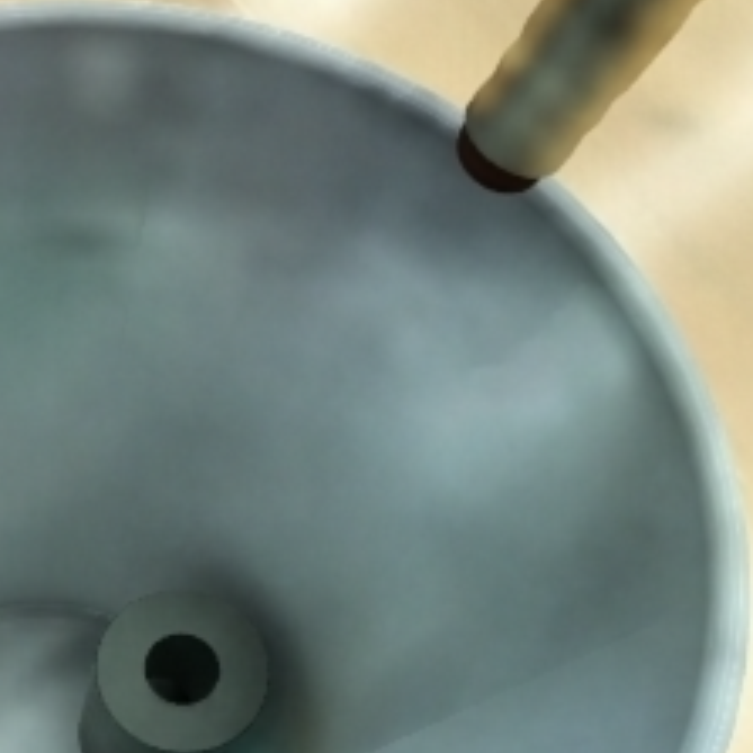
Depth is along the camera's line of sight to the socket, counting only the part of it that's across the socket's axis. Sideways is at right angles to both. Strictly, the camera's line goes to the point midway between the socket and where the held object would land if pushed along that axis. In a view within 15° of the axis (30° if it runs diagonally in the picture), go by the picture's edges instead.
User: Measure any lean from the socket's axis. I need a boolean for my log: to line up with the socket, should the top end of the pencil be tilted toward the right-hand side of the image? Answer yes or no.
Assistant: no

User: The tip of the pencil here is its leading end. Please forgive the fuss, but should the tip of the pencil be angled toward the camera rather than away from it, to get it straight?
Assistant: No

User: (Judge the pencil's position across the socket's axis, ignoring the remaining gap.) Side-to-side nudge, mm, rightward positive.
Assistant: -1.1 mm

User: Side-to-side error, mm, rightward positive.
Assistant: 1.1 mm

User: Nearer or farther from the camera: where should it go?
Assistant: nearer

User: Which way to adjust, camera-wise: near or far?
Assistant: Near.

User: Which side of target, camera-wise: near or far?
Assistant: Far.
